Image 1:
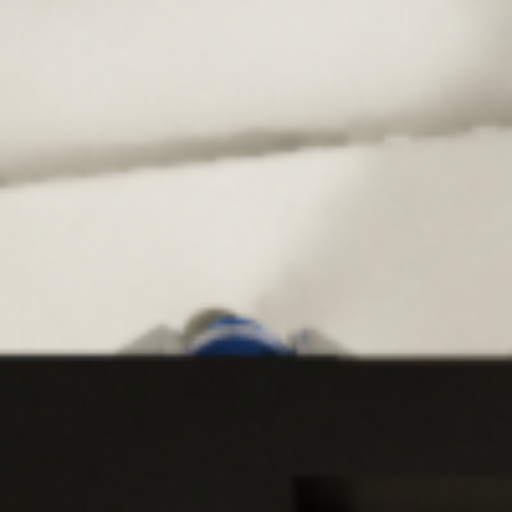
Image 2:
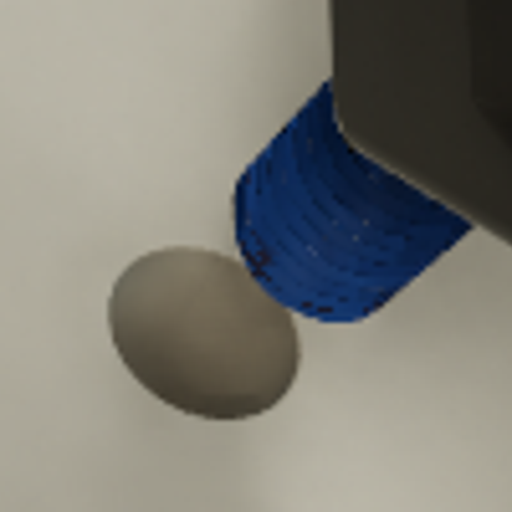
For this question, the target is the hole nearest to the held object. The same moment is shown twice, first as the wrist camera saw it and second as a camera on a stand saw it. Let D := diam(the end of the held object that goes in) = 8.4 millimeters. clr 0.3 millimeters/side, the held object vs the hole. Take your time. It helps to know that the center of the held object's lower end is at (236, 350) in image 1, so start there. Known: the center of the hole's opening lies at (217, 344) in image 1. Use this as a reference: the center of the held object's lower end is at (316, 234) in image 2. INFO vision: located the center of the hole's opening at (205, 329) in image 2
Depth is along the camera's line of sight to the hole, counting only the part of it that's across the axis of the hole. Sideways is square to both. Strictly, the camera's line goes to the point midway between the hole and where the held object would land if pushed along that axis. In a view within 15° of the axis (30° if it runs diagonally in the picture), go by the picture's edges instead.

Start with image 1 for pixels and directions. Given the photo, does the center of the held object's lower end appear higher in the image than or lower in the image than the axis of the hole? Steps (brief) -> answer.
Leading end at (236, 350), hole at (217, 344)
Gap along the axis ≈ 8.5 mm
Pushed straight in, it lands at (234, 349)
Its miss has a component of 5.6 px toward the bottom of the picture
Scale that way ≈ 8.16 px/mm
Offset = 5.6 / 8.16 = 0.7 mm
Final answer: Lower
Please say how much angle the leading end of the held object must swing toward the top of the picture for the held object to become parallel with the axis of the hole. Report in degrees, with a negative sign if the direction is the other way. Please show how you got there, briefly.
Leading end at (236, 350)
10 mm back along its center line: (235, 366)
If it were straight, that would be at (238, 352)
The difference has a component of 14.6 px toward the bottom of the picture
At about 9.08 px/mm, that's 14.6 / 9.08 = 1.6 mm
Its back end leans asin(1.6 / 10) = 9° that way, so its leading end points toward the top of the picture
Final answer: -9
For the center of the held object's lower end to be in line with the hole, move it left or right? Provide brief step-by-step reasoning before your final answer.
Leading end at (236, 350), hole at (217, 344)
Gap along the axis ≈ 8.5 mm
Pushed straight in, it lands at (234, 349)
Its miss has a component of 16.6 px right
Scale that way ≈ 8.17 px/mm
Offset = 16.6 / 8.17 = 2.0 mm
Final answer: Left
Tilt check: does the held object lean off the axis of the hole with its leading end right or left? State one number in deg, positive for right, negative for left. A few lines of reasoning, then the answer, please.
Leading end at (236, 350)
10 mm back along its center line: (235, 366)
If it were straight, that would be at (238, 352)
The difference has a component of 2.6 px left
At about 9.09 px/mm, that's 2.6 / 9.09 = 0.3 mm
Its back end leans asin(0.3 / 10) = 2° that way, so its leading end points right
Final answer: 2
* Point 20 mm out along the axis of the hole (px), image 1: (220, 346)
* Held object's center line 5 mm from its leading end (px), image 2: (364, 186)
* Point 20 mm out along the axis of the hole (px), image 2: (369, 72)
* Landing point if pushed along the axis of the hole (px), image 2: (249, 333)
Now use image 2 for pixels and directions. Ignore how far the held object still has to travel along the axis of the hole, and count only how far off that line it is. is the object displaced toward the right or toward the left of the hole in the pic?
toward the right
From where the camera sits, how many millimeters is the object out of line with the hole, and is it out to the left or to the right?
1.8 mm, to the right
